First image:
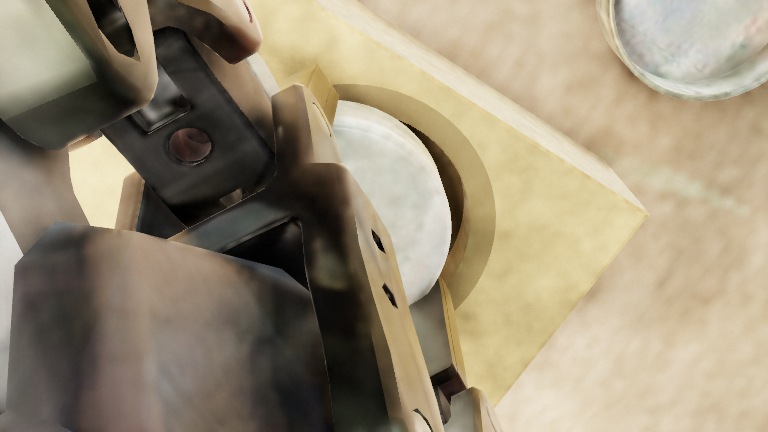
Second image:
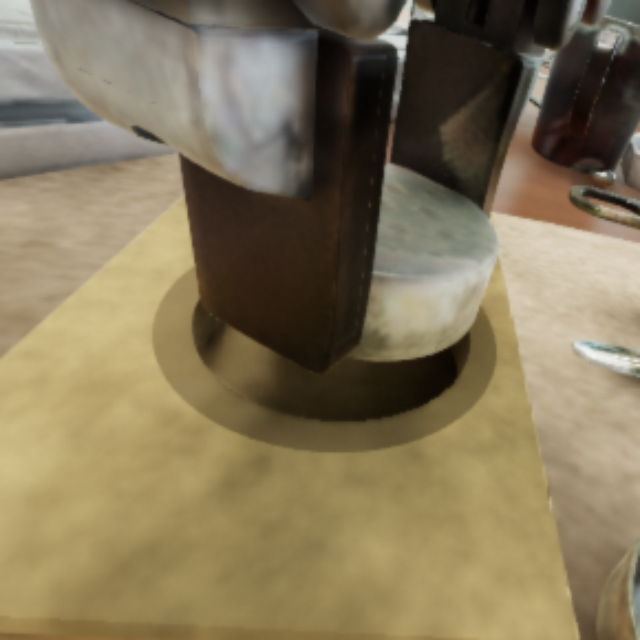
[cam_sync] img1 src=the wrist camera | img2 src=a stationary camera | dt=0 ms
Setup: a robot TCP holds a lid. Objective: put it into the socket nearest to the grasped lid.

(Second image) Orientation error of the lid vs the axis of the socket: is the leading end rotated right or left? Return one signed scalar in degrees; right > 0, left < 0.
-1
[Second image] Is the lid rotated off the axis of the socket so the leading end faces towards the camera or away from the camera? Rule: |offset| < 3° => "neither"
neither
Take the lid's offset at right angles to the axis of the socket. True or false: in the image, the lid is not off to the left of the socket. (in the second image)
True
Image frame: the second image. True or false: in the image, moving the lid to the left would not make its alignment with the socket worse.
True
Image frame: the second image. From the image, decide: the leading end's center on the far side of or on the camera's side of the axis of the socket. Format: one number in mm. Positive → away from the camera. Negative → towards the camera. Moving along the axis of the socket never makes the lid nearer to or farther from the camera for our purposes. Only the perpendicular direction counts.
6
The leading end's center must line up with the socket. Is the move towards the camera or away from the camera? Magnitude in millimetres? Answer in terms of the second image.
6 mm towards
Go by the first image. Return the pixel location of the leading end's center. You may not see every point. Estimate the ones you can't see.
(334, 203)
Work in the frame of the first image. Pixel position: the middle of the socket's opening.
(351, 225)
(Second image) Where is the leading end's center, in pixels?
(367, 285)
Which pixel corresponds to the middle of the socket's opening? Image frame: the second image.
(343, 315)
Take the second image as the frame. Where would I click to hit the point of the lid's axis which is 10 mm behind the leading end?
(376, 236)
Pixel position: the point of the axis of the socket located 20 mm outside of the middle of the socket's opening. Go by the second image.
(355, 209)
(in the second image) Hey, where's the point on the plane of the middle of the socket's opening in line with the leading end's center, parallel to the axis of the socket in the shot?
(365, 299)
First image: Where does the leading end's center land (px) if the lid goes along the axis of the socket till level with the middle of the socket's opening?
(334, 197)
